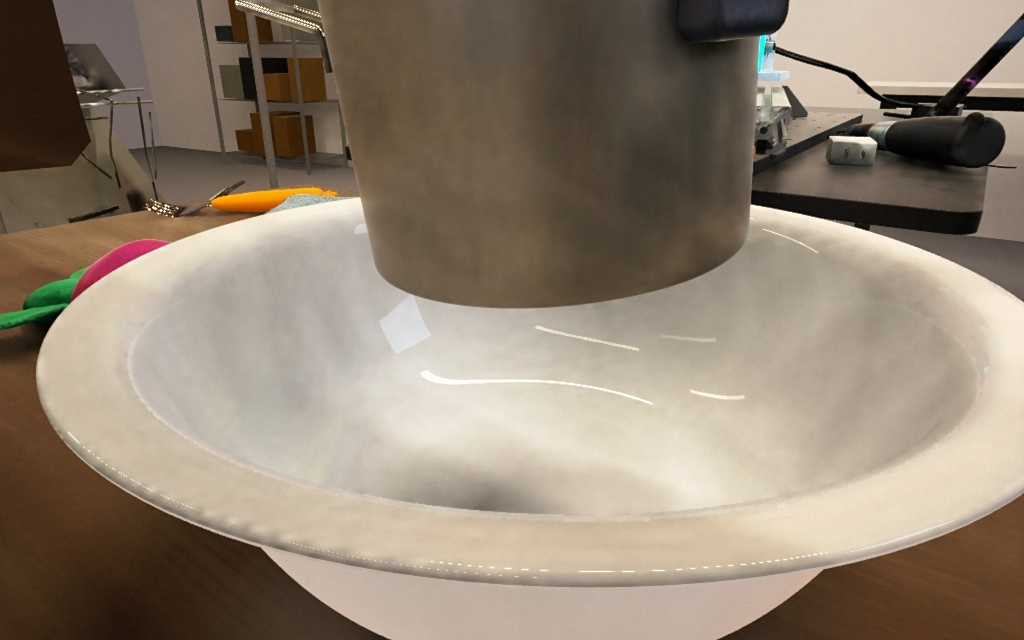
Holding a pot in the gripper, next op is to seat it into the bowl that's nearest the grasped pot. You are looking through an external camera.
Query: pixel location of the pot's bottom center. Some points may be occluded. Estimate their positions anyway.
(556, 237)
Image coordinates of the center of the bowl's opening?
(540, 262)
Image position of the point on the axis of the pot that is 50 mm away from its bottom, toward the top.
(538, 16)
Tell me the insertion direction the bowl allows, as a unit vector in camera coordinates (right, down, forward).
[0.00, 0.93, 0.38]
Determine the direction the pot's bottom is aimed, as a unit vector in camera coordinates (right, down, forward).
[0.11, 0.90, 0.41]
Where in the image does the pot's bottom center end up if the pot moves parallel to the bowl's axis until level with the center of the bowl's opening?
(555, 262)
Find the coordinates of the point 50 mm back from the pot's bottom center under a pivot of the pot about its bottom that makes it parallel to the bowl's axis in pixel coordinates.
(563, 15)
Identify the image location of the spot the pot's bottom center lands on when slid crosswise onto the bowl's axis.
(541, 238)
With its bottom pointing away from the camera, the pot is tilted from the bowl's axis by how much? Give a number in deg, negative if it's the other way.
3
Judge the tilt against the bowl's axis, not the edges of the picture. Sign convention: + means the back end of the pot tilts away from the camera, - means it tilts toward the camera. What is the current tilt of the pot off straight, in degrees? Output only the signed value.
-3
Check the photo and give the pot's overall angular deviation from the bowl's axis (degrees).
7°
